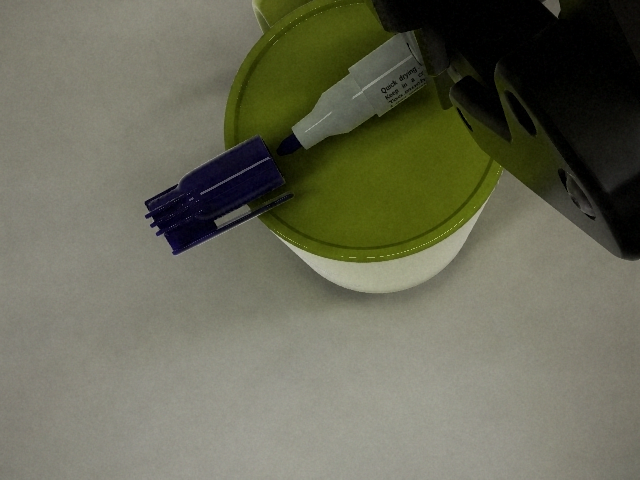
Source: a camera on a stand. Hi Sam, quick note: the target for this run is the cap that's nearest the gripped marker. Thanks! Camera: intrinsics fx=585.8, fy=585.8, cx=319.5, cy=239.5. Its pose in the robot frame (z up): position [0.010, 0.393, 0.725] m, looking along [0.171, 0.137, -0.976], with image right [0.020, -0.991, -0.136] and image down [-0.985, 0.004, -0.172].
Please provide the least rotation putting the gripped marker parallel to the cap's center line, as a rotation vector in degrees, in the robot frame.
[9, 5, -3]
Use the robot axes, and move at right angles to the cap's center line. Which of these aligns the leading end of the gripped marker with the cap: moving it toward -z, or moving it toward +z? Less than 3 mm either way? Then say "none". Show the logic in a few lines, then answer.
Move toward the bottom of the picture ≈ 0.4 mm, along [-0.82, -0.44, -0.37]
Move away from the viewer ≈ 1.5 mm, along [0.32, 0.18, -0.93]
z: 0.4 × -0.37 + 1.5 × -0.93 = -1.5 mm
Final answer: none
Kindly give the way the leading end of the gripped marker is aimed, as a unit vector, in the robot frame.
[-0.51, 0.84, -0.17]
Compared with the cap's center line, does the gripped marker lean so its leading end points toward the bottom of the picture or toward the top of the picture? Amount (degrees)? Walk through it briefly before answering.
Leading end at [277, 154]
30 mm back along its center line: [368, 90]
If it were straight, that would be at [373, 102]
The difference has a component of 13.0 px toward the top of the picture
At about 3.77 px/mm, that's 13.0 / 3.77 = 3.4 mm
Its rear end leans asin(3.4 / 30) = 7° that way, so its leading end points toward the bottom of the picture
Final answer: 7° down
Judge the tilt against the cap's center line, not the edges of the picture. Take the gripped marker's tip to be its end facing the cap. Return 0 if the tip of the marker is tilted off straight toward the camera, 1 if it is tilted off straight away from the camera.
1
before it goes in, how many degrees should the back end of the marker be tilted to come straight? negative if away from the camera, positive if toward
-8°
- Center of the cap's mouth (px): [272, 158]
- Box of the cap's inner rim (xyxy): [261, 136, 284, 179]
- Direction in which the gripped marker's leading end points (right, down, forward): [-0.82, 0.54, 0.19]
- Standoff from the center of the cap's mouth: 1.7 mm
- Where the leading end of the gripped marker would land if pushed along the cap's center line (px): [271, 157]
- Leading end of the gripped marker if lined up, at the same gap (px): [277, 155]
